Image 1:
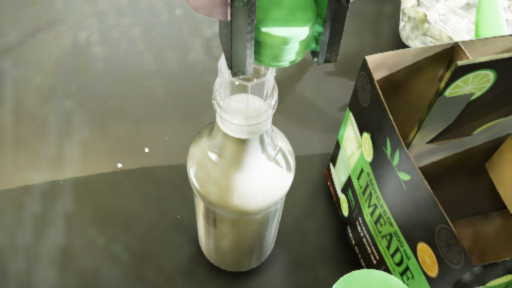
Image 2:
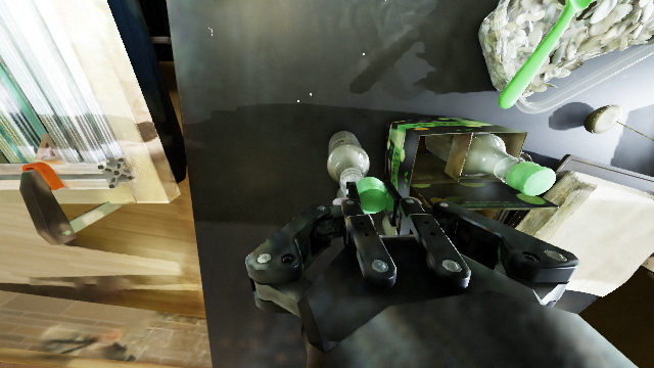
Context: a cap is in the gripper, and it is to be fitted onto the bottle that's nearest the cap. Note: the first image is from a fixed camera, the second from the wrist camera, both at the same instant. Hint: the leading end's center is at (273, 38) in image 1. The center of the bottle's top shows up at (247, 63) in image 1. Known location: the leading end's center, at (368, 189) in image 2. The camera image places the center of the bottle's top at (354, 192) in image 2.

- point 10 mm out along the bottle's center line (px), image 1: (248, 42)
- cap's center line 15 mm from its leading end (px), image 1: (278, 9)
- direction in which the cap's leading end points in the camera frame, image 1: [-0.08, 0.44, 0.90]
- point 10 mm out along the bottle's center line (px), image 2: (356, 198)
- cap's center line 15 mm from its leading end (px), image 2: (371, 200)
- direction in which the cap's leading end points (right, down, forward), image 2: [0.01, -0.54, 0.84]
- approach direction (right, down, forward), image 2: [0.01, -0.44, 0.90]
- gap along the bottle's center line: 4.7 mm
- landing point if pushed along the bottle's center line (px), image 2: (367, 186)
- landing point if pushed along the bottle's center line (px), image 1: (272, 48)
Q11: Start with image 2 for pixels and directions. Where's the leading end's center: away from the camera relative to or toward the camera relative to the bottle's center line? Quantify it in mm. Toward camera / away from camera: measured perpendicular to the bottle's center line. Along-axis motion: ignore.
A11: toward, 1.8 mm
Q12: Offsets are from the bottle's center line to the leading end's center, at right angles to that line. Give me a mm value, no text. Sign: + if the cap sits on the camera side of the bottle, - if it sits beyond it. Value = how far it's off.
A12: 1.8
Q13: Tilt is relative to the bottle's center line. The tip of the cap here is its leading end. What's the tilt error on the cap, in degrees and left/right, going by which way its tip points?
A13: 2° right
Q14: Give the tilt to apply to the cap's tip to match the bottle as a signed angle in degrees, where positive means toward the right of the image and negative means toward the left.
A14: -2°
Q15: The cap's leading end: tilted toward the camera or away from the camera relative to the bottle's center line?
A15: toward
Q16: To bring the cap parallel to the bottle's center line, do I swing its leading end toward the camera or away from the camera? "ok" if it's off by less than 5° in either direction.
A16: away
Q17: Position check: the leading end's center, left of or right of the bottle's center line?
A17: right
